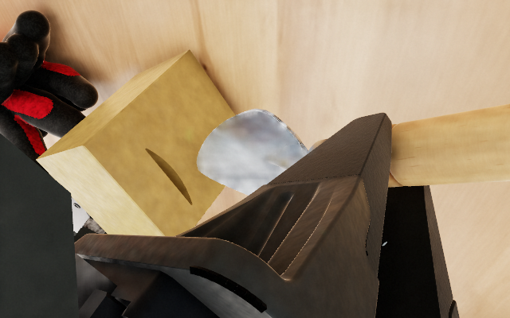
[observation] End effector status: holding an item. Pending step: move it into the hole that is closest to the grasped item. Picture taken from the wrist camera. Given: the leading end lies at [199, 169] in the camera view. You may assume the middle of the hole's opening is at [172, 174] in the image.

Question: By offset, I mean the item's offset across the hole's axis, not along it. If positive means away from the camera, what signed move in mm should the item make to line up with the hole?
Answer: +7.2 mm

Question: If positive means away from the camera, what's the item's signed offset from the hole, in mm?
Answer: -7.2 mm

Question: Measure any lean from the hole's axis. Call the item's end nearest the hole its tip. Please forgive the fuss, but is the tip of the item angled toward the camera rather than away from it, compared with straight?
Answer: No

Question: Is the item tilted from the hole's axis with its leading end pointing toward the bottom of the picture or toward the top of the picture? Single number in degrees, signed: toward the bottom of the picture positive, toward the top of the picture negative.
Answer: -1
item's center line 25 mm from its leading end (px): [231, 166]
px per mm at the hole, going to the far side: 1.6
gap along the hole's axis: 0.0323 m
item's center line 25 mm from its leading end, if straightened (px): [236, 164]
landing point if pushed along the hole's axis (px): [160, 175]
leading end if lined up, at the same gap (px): [211, 169]
